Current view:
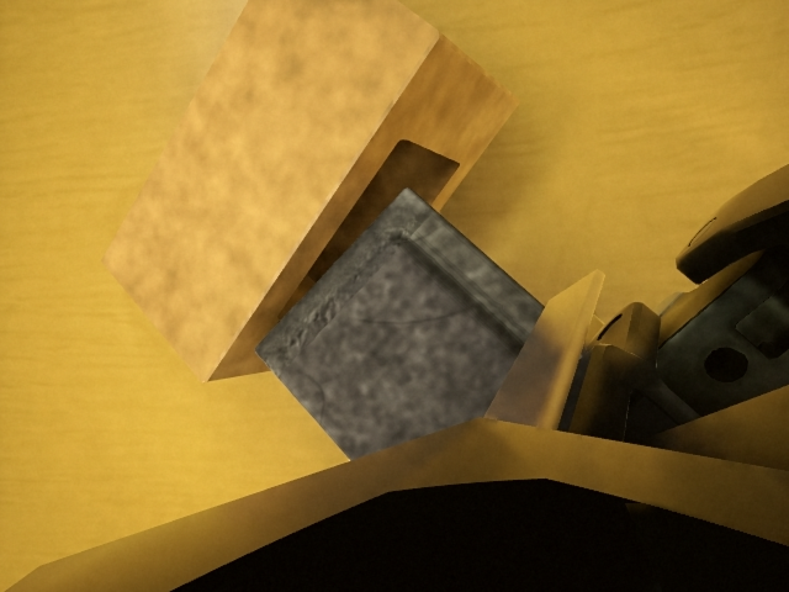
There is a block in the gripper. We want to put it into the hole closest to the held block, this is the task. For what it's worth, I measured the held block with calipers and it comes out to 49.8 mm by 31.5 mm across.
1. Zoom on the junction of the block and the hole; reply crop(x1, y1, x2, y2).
crop(60, 50, 490, 480)
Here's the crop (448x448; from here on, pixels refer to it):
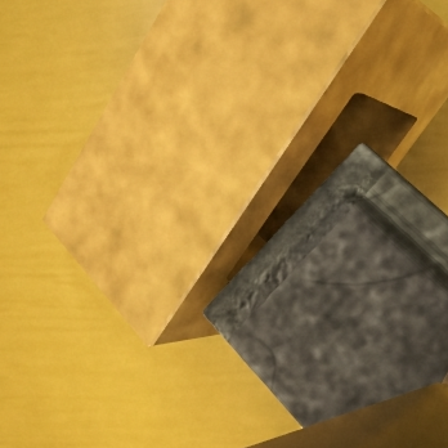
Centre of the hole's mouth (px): (324, 197)
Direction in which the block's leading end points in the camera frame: [-0.67, -0.66, 0.34]
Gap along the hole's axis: 5 mm
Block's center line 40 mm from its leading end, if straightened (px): (428, 365)
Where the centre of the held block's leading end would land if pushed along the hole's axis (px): (288, 227)
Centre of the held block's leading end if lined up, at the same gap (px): (339, 211)

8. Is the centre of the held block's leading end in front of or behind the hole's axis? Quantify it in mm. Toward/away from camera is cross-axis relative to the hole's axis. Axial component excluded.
In front, 3 mm

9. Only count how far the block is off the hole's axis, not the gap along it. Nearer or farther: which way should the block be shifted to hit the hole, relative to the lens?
Farther

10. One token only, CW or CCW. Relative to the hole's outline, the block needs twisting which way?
CCW

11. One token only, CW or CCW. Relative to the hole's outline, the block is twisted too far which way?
CW

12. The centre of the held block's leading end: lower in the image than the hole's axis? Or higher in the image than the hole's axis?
Lower

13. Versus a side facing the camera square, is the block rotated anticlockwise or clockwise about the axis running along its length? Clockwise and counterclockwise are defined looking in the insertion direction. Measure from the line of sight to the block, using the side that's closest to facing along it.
Anticlockwise

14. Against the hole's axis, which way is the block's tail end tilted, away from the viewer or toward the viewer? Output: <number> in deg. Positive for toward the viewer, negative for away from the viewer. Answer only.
0
